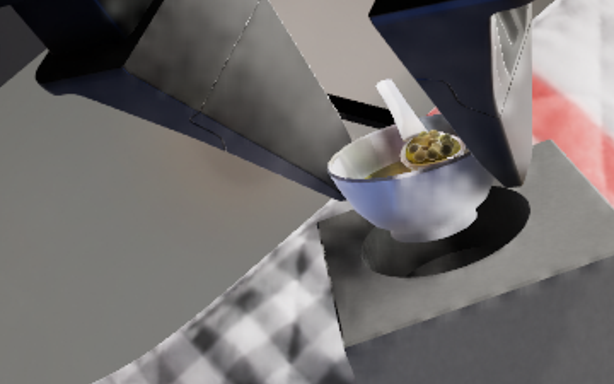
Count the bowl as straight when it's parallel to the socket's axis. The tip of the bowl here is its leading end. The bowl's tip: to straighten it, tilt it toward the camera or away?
Away, by 5°.

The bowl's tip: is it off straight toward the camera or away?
Toward, by 5°.

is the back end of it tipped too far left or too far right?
right

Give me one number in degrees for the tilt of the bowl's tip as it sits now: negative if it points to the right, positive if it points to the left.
+3°

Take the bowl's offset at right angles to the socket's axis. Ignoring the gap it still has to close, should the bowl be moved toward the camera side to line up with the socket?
No

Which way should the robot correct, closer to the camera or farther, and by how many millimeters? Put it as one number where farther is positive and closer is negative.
+2 mm

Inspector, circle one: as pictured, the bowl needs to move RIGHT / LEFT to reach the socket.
Right

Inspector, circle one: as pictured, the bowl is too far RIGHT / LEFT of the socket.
Left
